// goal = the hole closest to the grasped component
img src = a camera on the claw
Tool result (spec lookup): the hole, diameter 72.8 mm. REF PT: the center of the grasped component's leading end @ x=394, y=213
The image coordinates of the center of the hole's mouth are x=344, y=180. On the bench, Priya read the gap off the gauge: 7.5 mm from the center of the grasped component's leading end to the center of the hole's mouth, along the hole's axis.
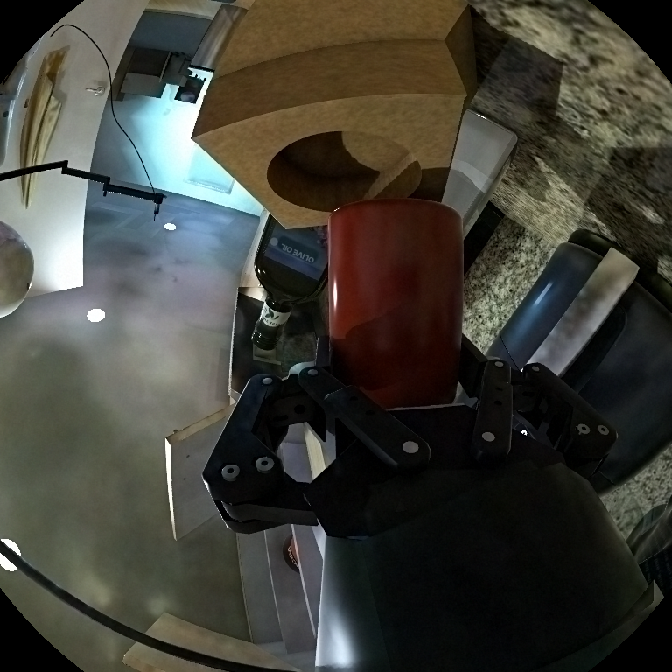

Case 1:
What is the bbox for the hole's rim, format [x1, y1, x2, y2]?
[266, 130, 421, 212]

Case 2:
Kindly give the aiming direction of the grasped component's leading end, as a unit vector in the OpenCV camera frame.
[-0.02, -0.98, -0.19]

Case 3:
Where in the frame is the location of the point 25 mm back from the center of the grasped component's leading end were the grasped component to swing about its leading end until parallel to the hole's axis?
x=397, y=256

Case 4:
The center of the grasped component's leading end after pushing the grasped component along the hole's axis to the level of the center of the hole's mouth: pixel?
x=393, y=201

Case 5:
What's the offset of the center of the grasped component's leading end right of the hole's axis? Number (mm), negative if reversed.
+24.5

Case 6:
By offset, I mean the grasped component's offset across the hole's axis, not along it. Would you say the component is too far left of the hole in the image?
No

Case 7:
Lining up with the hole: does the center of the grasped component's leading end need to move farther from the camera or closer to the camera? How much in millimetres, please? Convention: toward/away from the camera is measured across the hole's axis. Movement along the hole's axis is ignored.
23.5 mm closer

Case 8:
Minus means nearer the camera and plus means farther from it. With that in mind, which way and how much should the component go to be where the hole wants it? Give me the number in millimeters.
-23.5 mm

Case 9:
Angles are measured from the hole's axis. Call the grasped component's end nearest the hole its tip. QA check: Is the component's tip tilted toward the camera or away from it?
The tip is tilted 13° toward the camera.

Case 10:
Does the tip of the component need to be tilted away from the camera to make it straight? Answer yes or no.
yes

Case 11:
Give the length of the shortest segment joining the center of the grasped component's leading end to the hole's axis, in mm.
34.0
